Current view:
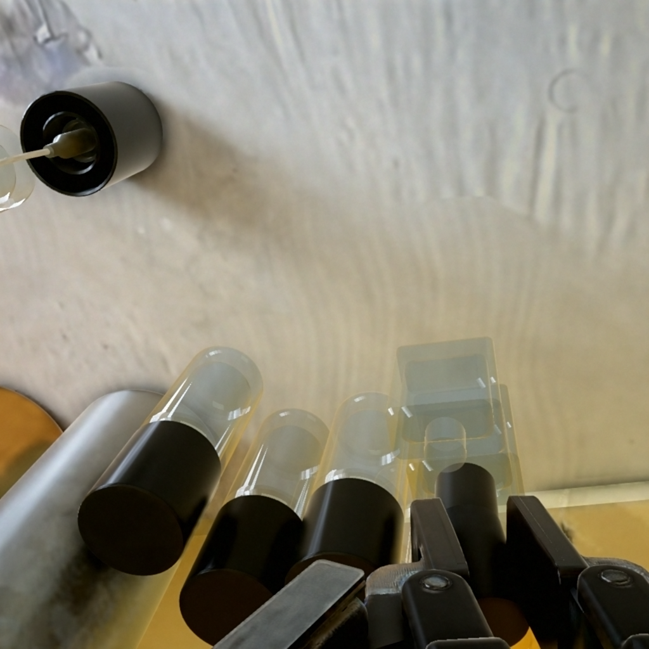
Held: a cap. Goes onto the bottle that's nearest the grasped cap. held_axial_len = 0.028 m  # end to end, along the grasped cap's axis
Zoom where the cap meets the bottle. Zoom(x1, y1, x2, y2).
zoom(300, 349, 600, 649)
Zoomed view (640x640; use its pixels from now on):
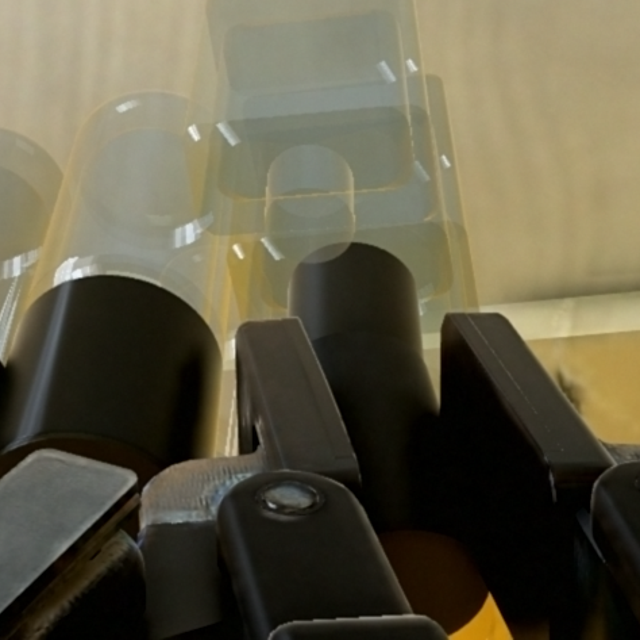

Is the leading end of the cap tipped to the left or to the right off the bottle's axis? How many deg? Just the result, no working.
10 deg left

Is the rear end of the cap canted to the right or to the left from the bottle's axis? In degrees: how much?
10 deg right

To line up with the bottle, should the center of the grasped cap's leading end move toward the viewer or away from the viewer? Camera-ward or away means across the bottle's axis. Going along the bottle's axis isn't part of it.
toward

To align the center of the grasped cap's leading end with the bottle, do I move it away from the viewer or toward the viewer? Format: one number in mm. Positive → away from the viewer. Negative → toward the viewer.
-1

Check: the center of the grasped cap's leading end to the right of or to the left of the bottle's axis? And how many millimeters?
5 mm right

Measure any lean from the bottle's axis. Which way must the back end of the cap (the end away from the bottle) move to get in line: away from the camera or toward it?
Toward it

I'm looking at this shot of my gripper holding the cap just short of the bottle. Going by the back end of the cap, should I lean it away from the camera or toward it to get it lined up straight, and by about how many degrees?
Toward the camera, 7°
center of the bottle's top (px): [309, 225]
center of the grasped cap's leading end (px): [349, 391]
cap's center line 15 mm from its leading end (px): [374, 494]
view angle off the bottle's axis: 34 deg
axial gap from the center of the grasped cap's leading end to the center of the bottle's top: 33 mm
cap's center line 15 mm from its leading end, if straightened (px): [350, 483]
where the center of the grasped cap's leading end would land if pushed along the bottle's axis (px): [345, 231]
